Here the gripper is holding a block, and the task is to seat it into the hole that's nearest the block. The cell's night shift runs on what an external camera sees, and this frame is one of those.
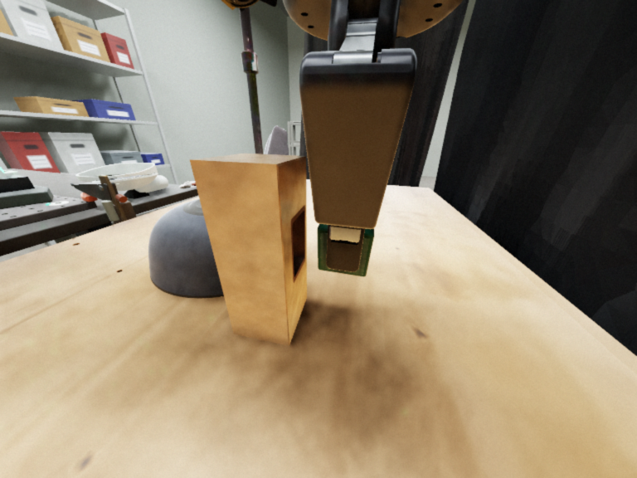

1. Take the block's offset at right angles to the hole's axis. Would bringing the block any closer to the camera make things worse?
No

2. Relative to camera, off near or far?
Far

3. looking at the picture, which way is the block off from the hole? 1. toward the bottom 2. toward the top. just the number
2
